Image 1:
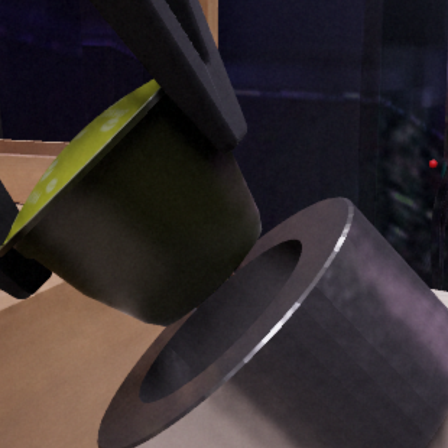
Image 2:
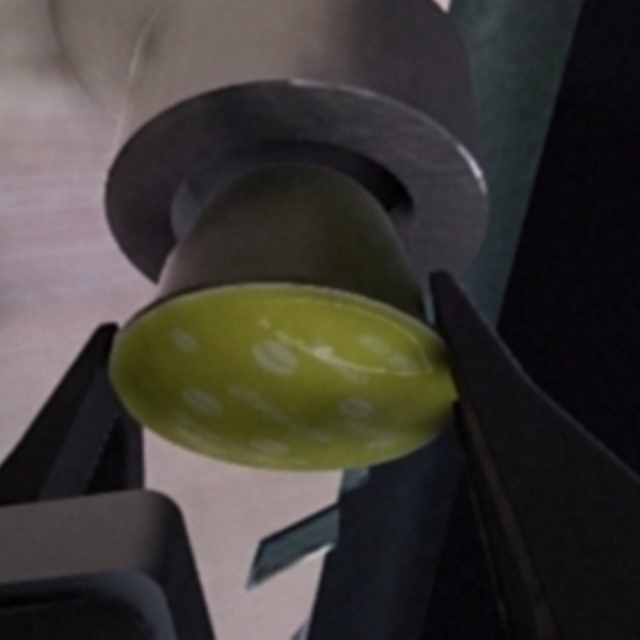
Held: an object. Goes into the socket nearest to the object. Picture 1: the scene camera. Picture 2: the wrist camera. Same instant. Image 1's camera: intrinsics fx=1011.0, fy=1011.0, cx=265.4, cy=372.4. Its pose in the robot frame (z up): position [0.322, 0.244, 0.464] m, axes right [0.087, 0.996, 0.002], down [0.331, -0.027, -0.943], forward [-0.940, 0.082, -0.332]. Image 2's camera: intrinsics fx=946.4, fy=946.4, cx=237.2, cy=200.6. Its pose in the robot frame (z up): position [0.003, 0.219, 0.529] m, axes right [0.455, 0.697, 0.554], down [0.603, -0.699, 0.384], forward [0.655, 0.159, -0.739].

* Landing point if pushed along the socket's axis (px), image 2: [295, 194]
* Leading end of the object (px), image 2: [294, 216]
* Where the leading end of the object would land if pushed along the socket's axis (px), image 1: [231, 296]
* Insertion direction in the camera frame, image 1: [0.68, 0.67, 0.29]
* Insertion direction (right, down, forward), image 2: [0.07, -0.75, 0.65]
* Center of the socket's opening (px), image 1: [218, 319]
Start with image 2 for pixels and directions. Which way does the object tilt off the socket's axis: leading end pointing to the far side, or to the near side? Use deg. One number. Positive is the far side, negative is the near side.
1
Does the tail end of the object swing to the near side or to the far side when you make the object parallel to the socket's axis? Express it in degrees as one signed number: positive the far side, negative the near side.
1
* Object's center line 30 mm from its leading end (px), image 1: [109, 173]
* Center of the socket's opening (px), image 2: [293, 225]
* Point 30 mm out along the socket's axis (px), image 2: [286, 365]
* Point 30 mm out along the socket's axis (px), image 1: [111, 212]
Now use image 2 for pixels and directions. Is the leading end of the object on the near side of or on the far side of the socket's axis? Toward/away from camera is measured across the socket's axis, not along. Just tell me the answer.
Near side
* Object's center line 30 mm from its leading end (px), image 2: [285, 362]
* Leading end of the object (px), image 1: [214, 279]
